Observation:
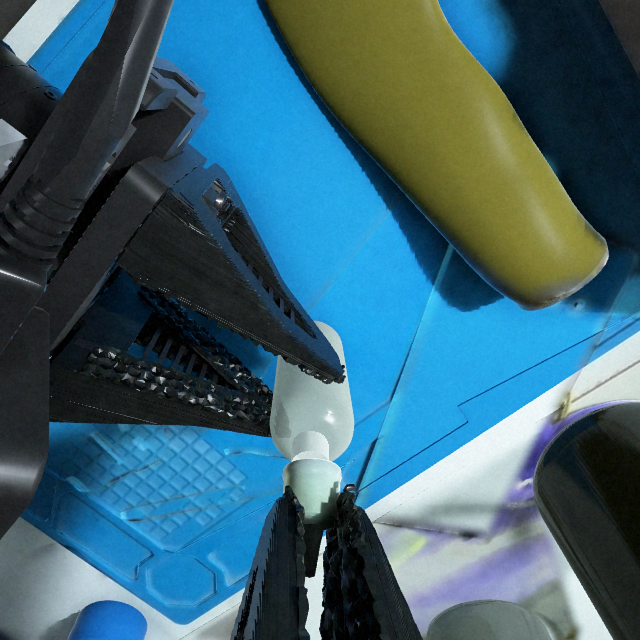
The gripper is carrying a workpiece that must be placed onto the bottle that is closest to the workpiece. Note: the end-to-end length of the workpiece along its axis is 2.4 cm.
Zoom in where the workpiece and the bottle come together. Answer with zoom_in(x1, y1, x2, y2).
zoom_in(170, 340, 470, 640)
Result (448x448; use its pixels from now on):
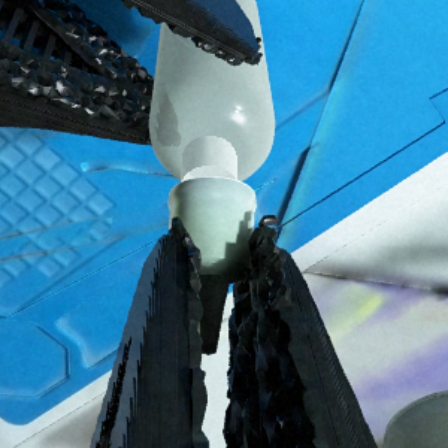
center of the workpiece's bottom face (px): (212, 197)
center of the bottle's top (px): (209, 189)
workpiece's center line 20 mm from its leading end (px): (209, 324)
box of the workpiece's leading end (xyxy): [168, 176, 256, 216]
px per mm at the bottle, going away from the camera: 4.4
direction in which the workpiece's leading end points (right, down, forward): [0.01, -0.73, 0.68]
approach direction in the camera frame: [-0.02, -0.38, 0.92]
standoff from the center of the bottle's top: 10.6 mm
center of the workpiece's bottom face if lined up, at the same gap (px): (209, 230)
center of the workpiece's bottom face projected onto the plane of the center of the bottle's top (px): (211, 158)
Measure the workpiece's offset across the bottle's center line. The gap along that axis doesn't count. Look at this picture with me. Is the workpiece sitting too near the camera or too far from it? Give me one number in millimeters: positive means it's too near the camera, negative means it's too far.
+7.0 mm
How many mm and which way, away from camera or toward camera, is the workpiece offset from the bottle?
7.0 mm toward the camera.
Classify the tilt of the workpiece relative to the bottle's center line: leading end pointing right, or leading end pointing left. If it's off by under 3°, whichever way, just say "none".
none
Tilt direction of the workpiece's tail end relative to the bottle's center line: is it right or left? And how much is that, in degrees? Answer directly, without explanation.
left, 1°
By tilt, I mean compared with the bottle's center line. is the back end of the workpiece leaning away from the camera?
yes
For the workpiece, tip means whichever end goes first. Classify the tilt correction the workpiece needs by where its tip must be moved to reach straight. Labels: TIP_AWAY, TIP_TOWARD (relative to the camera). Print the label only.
TIP_AWAY
